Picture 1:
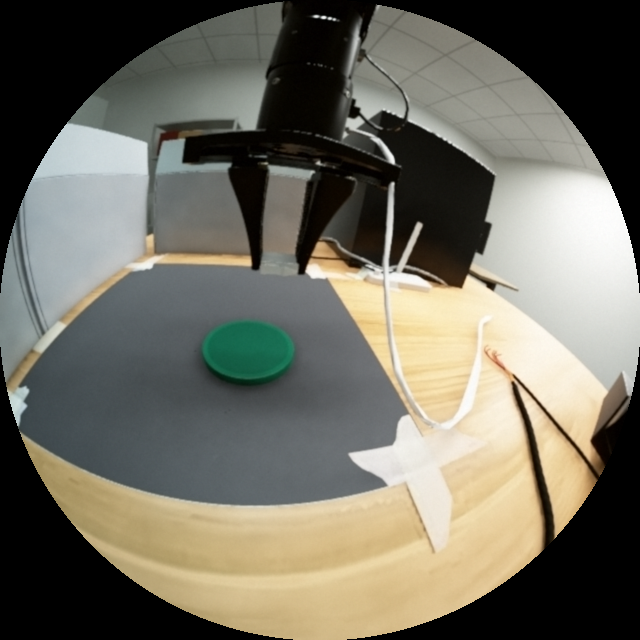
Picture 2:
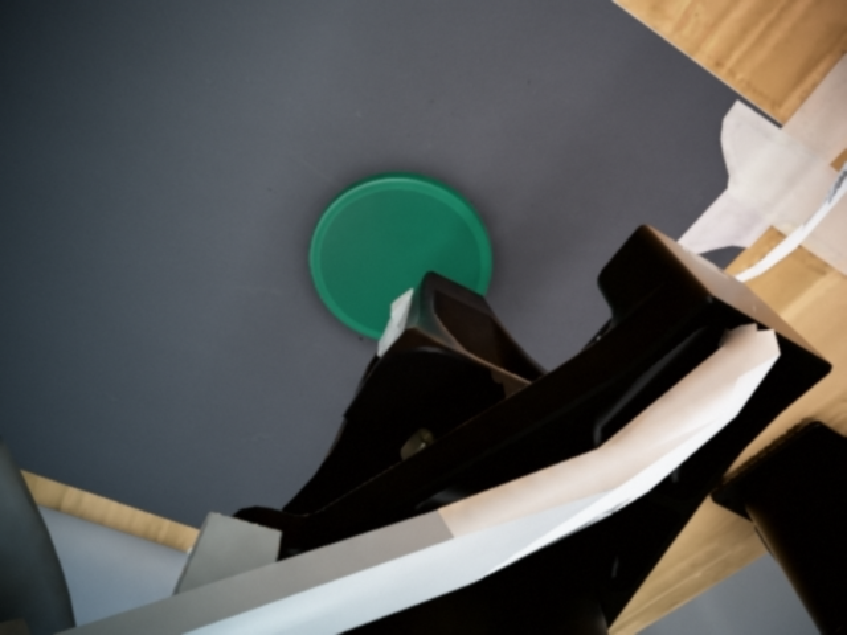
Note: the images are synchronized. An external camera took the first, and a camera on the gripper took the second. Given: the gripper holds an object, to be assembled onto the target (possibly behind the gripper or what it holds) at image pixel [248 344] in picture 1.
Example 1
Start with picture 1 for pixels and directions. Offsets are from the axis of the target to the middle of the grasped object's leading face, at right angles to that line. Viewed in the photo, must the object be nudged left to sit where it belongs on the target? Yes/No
Yes
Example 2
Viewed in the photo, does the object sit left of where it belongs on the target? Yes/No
No
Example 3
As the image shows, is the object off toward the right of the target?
Yes
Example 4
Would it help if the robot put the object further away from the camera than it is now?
Yes
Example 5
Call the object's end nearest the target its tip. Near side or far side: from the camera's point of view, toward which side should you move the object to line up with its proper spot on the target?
Far side
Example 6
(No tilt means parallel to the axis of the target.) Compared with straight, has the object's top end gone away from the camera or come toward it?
Toward
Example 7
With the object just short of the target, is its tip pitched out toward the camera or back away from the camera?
Back away from the camera
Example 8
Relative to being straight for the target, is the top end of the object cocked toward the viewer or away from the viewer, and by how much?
Toward the viewer, 3°
